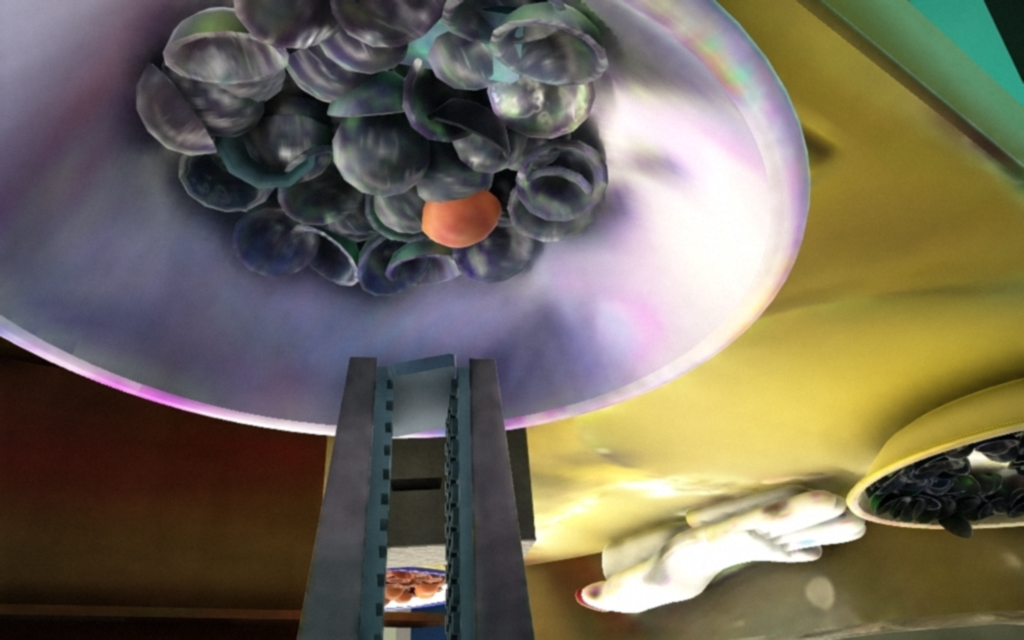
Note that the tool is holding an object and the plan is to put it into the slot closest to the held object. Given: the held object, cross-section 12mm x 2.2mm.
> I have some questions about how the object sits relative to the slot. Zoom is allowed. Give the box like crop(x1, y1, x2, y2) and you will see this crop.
crop(300, 310, 510, 520)
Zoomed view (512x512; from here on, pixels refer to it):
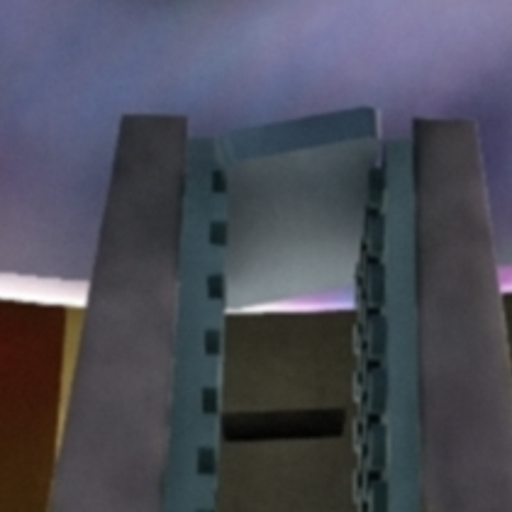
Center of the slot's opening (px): [283, 425]
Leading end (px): [286, 288]
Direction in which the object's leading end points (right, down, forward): [-0.14, 0.45, 0.88]
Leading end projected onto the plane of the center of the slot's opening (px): [284, 394]
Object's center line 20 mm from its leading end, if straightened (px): [288, 201]
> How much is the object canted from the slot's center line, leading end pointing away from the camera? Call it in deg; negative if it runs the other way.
1
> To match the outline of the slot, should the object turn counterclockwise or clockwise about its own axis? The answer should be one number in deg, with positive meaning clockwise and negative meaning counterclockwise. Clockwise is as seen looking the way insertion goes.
11
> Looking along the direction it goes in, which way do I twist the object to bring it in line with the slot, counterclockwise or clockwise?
Twist it 11° clockwise.
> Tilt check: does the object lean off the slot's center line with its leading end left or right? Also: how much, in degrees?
1 deg left
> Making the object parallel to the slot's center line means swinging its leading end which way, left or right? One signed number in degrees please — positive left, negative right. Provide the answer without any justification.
-1
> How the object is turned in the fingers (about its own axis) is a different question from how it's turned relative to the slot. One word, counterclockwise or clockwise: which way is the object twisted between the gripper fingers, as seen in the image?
counterclockwise
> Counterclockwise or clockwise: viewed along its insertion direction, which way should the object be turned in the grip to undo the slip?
It should be turned clockwise in the grip.
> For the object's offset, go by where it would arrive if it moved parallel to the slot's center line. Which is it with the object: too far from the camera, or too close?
Too far from the camera, 3 mm.
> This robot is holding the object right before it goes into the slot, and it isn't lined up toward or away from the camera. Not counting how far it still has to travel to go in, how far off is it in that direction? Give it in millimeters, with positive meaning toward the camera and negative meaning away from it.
-3 mm
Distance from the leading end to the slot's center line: 3 mm
